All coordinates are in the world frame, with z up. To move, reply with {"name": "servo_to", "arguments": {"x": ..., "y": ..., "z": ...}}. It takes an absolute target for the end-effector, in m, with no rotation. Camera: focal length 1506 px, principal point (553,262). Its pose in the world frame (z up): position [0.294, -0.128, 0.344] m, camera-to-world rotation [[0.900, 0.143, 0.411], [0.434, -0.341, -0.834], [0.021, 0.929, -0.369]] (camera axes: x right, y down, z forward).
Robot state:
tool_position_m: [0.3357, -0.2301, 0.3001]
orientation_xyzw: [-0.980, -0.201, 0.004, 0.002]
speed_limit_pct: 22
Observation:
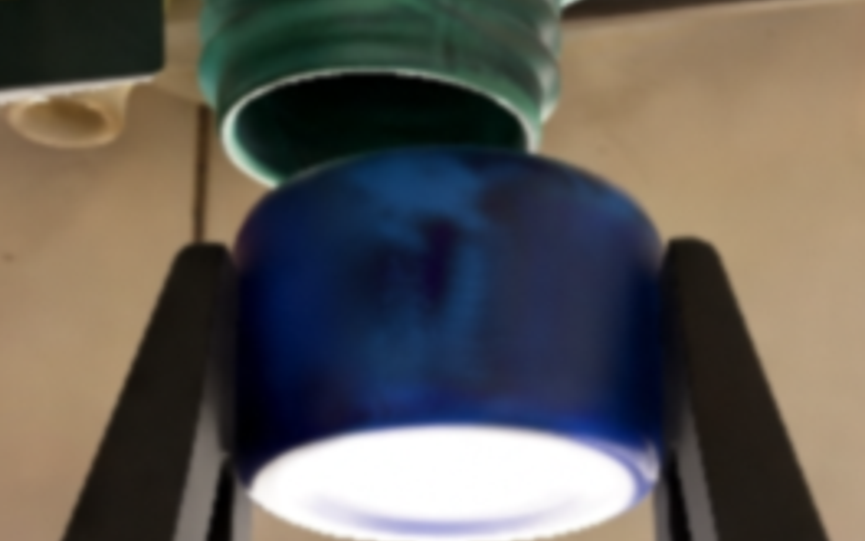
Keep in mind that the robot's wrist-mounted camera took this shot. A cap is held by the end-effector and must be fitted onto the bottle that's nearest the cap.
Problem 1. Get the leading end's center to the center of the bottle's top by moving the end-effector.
{"name": "servo_to", "arguments": {"x": 0.3304, "y": -0.2327, "z": 0.2902}}
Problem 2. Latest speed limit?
22%
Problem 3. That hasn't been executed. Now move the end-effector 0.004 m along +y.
{"name": "servo_to", "arguments": {"x": 0.3357, "y": -0.2261, "z": 0.3001}}
